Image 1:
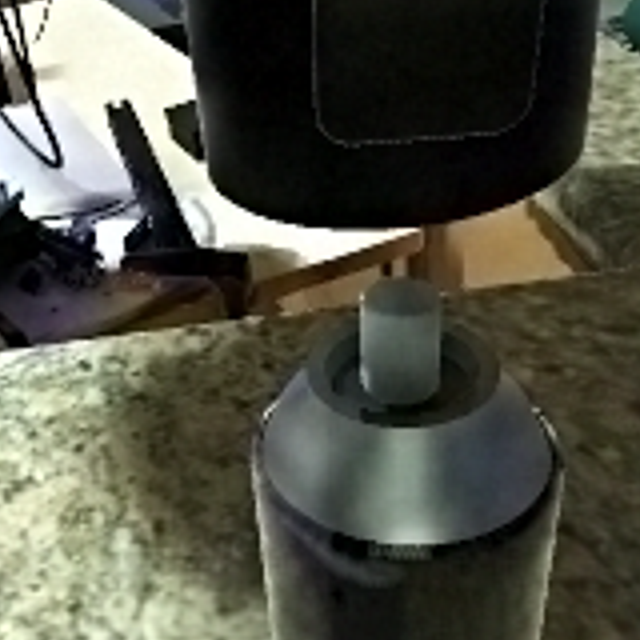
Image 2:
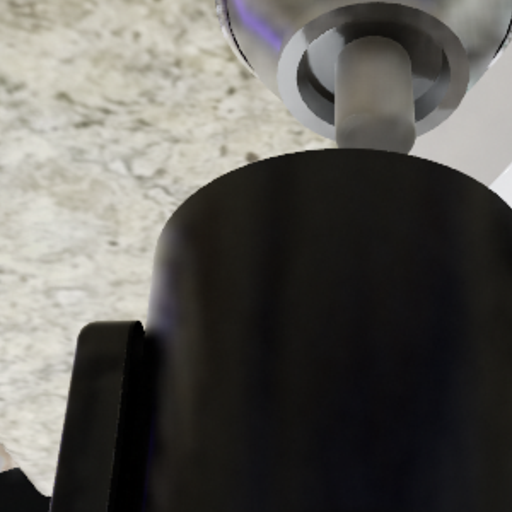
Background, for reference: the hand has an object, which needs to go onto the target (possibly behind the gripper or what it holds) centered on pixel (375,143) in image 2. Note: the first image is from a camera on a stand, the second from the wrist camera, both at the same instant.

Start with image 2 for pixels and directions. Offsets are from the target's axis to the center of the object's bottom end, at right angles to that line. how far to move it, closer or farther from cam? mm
closer, 1.7 mm

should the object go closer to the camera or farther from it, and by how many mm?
closer to the camera, 1.7 mm

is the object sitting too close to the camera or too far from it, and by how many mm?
too far from the camera, 1.7 mm

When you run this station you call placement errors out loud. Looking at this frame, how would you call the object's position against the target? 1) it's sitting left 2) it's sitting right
1

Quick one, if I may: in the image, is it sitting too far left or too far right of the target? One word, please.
left

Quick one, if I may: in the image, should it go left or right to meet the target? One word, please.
right
